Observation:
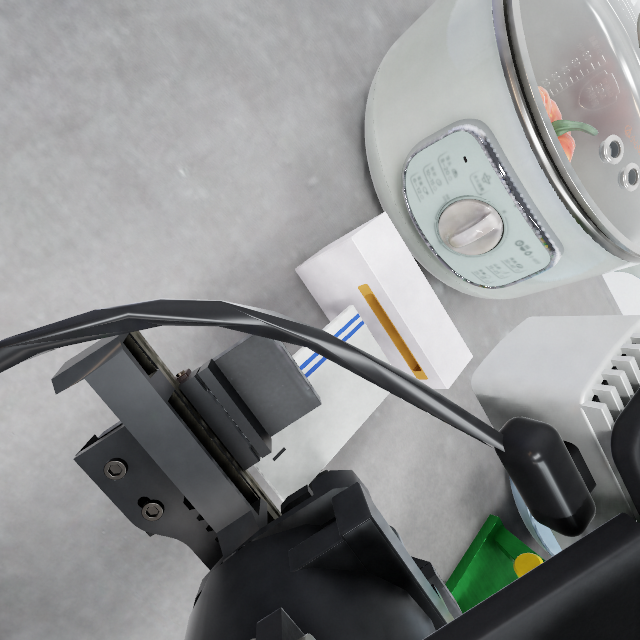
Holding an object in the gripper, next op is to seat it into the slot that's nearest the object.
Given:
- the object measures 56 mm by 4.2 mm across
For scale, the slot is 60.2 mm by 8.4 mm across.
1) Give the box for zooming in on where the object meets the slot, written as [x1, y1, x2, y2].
[190, 200, 520, 530]
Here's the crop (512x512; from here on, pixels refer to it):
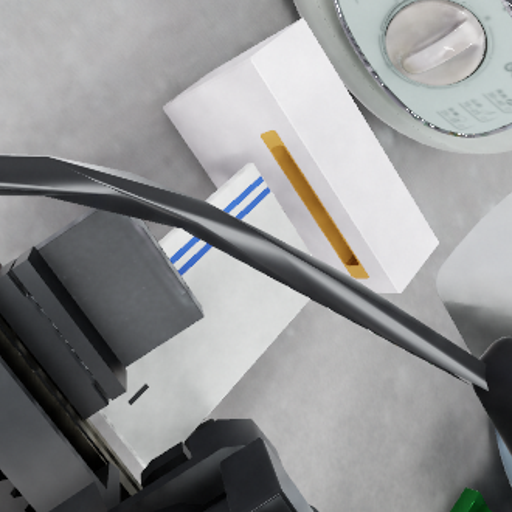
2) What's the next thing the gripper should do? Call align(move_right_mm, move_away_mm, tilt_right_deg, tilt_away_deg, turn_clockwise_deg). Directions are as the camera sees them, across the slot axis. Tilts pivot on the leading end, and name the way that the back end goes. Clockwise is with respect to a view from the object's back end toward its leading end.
align(3.4, 6.0, 0, -1, -2)
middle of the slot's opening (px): (315,207)
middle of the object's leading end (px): (288,222)
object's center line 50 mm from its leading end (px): (200,310)
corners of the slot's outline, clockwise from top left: (269,148), (282,144), (360,265), (346,266)
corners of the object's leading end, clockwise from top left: (248,164), (254,163), (327,277), (320,277)
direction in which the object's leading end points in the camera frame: [0.67, -0.58, 0.47]
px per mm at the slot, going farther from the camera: 1.4
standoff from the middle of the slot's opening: 17.8 mm
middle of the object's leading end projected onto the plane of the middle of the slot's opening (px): (315,195)
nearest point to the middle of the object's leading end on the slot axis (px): (289,234)
